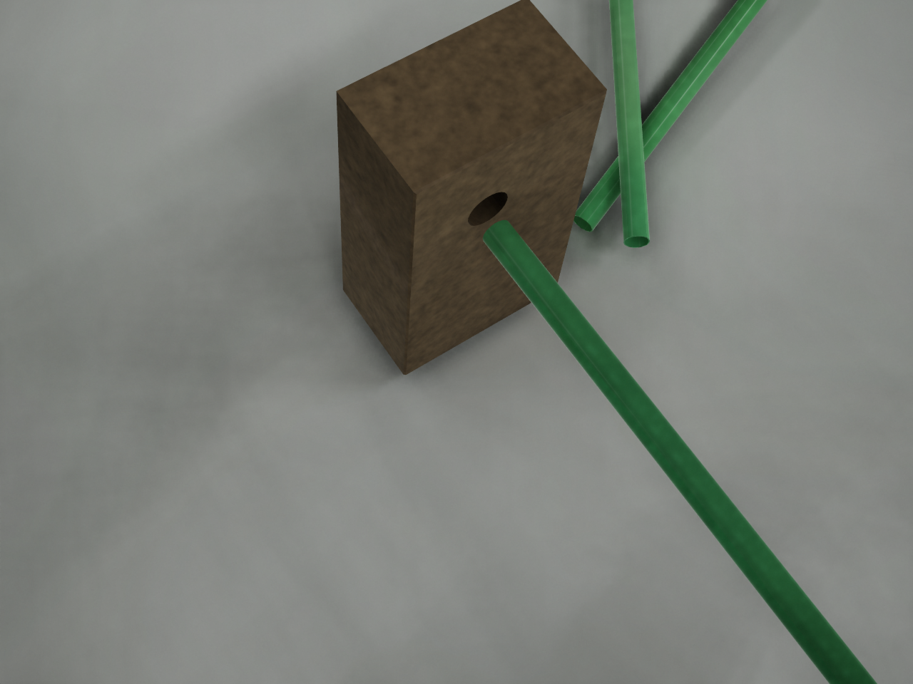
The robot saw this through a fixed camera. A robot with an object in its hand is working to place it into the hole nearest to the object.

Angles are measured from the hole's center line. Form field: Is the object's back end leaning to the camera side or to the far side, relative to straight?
The back end leans 3° to the camera side.

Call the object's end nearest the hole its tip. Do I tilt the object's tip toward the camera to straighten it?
Yes.

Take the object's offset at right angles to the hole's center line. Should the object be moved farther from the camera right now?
Yes

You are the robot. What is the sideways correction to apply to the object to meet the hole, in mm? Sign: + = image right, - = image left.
+2 mm

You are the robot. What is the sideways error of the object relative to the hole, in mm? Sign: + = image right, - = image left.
-2 mm
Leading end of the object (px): (495, 231)
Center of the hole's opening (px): (487, 209)
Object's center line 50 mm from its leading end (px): (627, 397)
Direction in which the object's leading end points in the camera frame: [-0.55, -0.74, 0.40]
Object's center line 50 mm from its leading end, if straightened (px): (628, 400)
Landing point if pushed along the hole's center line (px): (473, 202)
